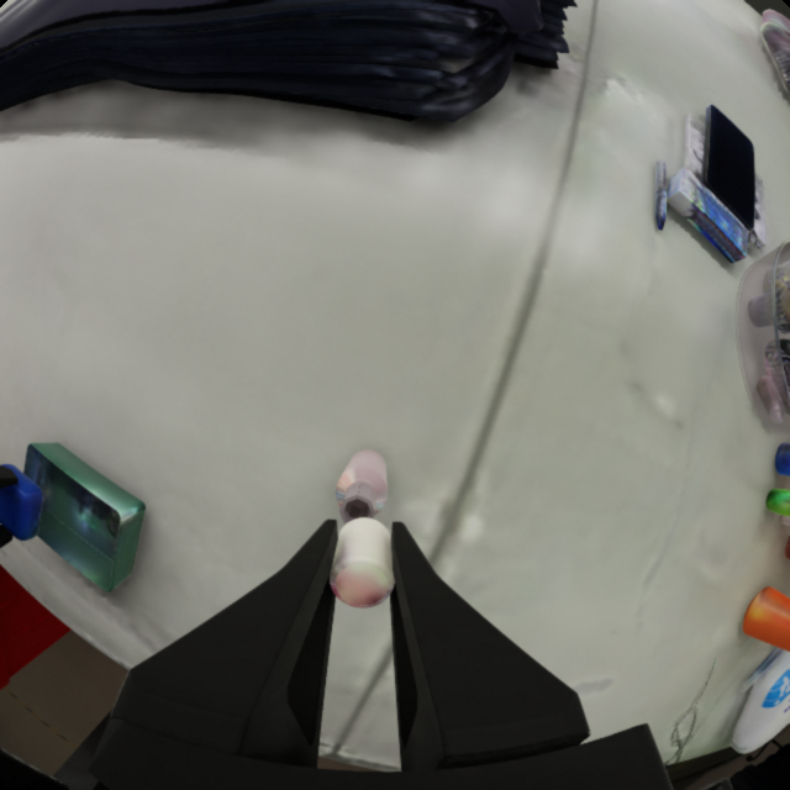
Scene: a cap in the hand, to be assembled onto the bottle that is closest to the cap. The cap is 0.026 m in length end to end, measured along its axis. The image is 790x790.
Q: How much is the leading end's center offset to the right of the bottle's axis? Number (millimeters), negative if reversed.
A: 4.0
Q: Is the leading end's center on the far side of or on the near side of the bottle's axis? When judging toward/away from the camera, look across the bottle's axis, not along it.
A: Far side
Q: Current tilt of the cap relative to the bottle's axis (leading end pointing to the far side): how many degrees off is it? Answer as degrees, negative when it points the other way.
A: -7
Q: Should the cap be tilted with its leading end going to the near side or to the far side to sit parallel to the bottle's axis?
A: Far side
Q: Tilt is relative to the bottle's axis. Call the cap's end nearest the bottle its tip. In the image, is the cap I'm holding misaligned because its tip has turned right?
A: No
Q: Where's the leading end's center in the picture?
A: (364, 539)
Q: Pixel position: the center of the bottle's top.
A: (357, 512)
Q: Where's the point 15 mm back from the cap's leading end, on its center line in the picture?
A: (363, 563)
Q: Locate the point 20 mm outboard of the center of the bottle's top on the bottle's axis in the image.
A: (353, 529)
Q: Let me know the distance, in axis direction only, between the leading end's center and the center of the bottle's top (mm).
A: 15.7
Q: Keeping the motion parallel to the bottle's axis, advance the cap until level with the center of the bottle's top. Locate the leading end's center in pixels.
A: (366, 524)
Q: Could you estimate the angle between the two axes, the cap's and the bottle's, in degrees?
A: 8
